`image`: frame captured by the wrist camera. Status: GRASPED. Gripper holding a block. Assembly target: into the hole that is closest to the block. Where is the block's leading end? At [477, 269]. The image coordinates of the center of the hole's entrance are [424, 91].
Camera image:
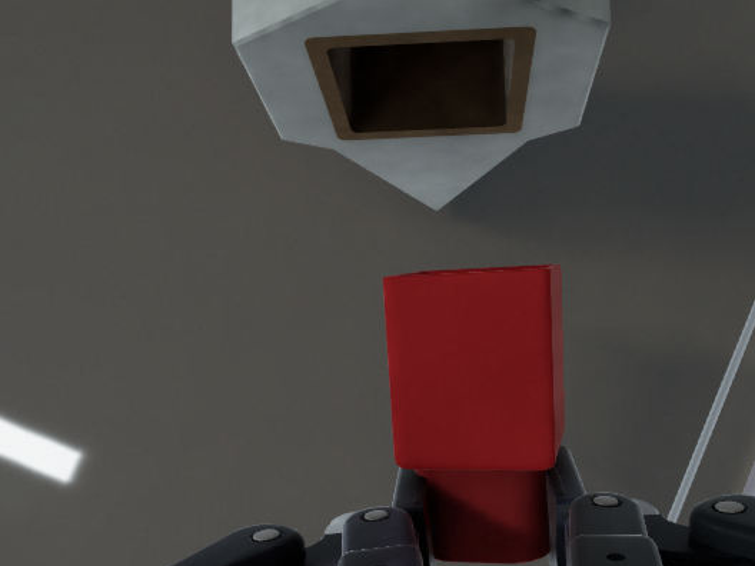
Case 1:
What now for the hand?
Swing the block's rear end 17.4 deg towards the camera, pivoting on its leading end. Roll it 11.0 deg clockwise, as seen from its rear end. Shift the block 9.7 mm left. Then push it straight in.

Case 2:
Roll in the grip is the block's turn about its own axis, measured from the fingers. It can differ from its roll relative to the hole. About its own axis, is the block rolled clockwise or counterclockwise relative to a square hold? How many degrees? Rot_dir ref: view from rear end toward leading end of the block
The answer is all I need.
counterclockwise, 10.5 deg

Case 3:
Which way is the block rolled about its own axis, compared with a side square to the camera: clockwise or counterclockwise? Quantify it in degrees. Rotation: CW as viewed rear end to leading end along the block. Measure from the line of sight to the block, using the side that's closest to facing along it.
counterclockwise, 9.6 deg

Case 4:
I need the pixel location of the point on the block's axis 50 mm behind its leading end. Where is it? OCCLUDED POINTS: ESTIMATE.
[487, 505]

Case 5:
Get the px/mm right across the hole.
4.8

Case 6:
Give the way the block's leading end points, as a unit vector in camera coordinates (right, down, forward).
[-0.06, -0.98, -0.19]

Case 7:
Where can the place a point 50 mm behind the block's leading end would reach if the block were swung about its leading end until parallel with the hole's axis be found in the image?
[485, 518]

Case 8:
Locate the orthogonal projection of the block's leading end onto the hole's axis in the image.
[429, 272]

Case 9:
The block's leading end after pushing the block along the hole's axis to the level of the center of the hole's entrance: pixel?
[471, 87]
